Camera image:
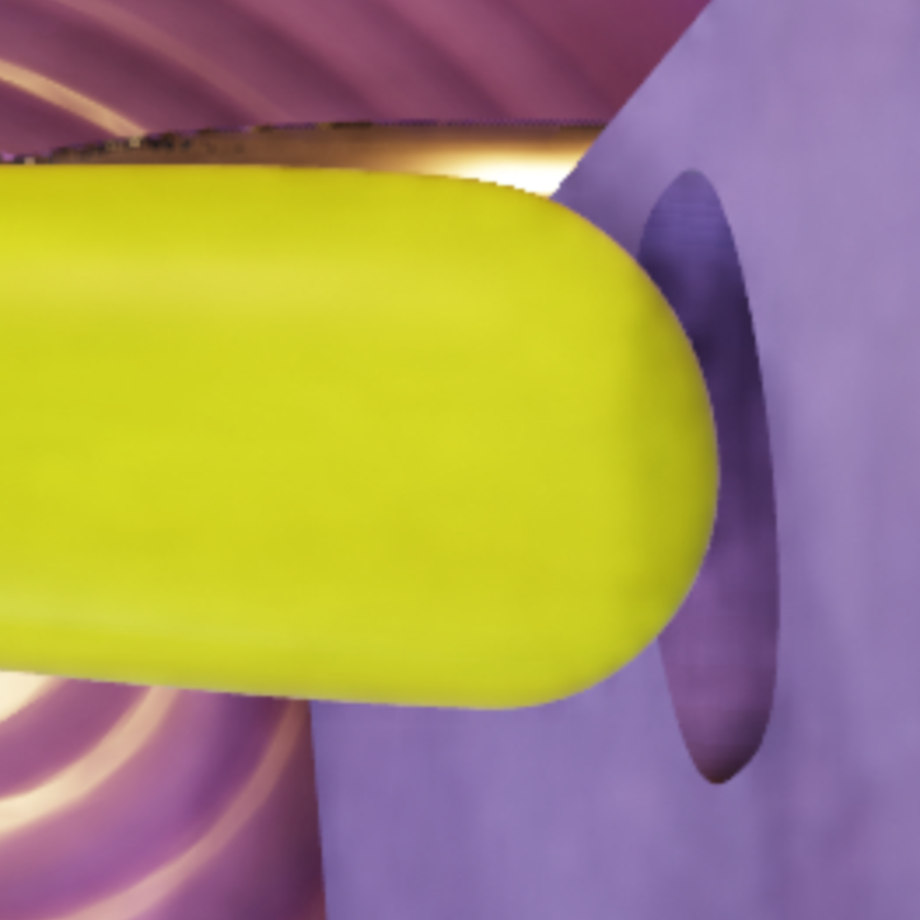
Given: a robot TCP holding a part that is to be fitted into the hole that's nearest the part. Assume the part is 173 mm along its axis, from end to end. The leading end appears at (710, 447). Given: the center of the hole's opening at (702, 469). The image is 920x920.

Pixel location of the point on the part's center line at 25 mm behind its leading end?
(136, 415)
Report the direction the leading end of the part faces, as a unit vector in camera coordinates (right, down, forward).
[0.91, 0.10, 0.41]
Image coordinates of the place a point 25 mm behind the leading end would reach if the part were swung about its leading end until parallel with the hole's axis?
(141, 408)
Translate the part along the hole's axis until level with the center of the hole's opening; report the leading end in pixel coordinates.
(739, 449)
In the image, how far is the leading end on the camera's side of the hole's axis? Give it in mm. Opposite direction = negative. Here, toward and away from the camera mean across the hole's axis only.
3.6
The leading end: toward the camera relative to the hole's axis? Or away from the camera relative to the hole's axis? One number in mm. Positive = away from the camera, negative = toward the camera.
-3.6
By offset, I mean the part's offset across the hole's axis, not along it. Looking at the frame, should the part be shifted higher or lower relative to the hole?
Lower
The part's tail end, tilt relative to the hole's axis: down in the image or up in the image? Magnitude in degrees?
down, 0.7°
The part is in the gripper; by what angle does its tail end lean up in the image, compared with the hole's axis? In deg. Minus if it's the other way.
-0.7
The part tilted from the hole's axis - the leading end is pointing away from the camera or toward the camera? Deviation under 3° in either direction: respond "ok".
ok
